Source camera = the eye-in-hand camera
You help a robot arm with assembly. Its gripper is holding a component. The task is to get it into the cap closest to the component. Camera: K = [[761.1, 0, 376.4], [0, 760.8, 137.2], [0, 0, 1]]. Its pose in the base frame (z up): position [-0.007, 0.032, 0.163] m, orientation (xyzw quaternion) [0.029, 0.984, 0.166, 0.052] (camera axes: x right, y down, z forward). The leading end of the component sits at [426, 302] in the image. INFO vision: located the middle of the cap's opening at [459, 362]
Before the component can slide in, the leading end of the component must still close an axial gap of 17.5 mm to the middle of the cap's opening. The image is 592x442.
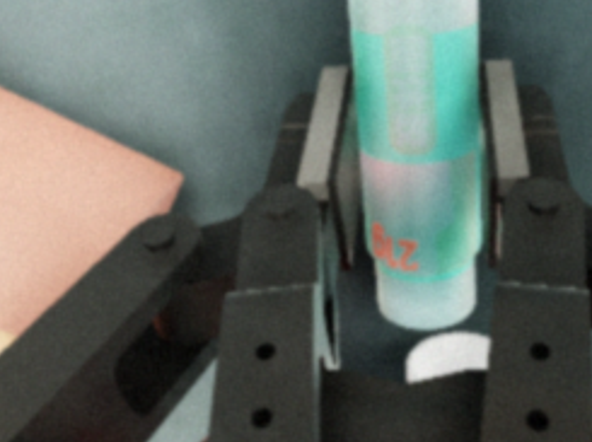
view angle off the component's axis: 57°
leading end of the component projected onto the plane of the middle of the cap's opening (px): [430, 369]
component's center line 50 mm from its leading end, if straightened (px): [413, 84]

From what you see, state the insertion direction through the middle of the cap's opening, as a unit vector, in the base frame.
[0.00, 1.00, 0.00]

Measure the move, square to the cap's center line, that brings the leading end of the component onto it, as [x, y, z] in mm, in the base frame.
[-6.5, 0.0, -2.6]
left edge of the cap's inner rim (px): [411, 363]

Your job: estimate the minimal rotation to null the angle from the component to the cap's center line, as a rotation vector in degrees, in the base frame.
[1, 0, 1]
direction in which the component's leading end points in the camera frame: [0.06, 0.94, 0.35]
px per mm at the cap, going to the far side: 2.6

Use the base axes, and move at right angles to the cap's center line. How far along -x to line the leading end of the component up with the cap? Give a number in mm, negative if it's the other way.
+6.5

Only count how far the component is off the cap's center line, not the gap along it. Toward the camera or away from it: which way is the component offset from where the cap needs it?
Toward

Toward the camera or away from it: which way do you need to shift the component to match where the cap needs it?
Away
